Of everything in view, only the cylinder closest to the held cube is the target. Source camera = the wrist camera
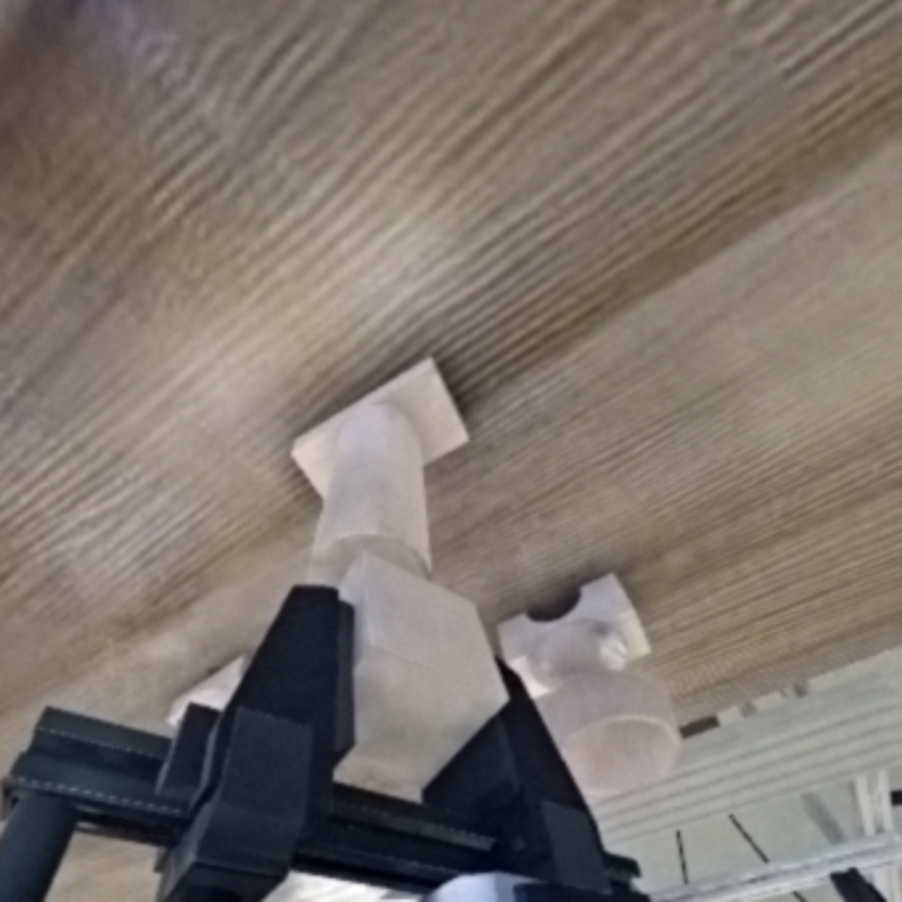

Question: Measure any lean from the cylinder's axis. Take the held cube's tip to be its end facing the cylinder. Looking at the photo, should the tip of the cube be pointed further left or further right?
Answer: It should be pointed further right.
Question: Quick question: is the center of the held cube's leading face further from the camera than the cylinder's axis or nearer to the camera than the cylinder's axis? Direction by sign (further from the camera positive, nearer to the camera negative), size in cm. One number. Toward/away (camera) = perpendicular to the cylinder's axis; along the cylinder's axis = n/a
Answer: +0.42
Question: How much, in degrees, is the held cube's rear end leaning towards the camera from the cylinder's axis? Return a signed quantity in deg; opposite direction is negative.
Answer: +2
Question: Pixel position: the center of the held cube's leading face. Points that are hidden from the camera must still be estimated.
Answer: (386, 625)
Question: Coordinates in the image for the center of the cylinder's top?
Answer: (369, 587)
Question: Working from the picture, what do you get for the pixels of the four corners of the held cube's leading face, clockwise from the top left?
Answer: (361, 548), (473, 601), (406, 687), (300, 648)
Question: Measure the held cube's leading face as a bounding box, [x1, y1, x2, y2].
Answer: [300, 548, 473, 687]
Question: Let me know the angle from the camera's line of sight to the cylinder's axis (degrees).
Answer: 35 degrees
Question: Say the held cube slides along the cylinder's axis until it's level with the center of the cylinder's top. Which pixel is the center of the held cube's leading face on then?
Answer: (387, 603)
